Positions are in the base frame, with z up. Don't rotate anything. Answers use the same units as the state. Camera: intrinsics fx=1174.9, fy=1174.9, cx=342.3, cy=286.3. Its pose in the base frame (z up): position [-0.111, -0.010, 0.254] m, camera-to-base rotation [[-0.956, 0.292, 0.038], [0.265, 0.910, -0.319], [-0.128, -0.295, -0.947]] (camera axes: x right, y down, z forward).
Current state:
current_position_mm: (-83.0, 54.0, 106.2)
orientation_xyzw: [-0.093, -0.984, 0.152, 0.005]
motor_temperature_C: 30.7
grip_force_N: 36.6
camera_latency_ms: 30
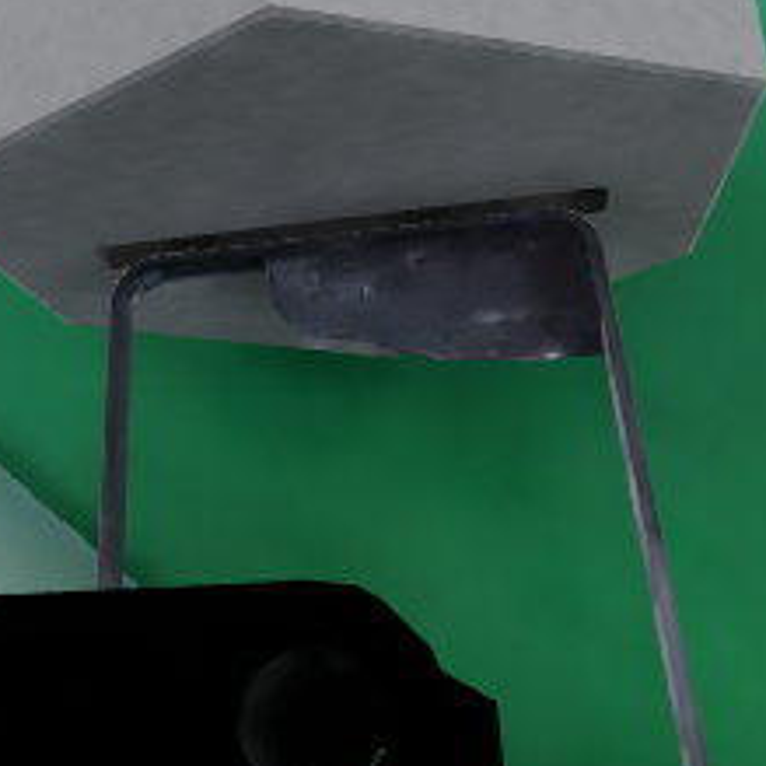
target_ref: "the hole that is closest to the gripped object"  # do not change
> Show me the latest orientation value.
[-0.093, -0.984, 0.152, 0.005]
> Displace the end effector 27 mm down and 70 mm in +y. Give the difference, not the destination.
(0.0, 70.0, -27.0)
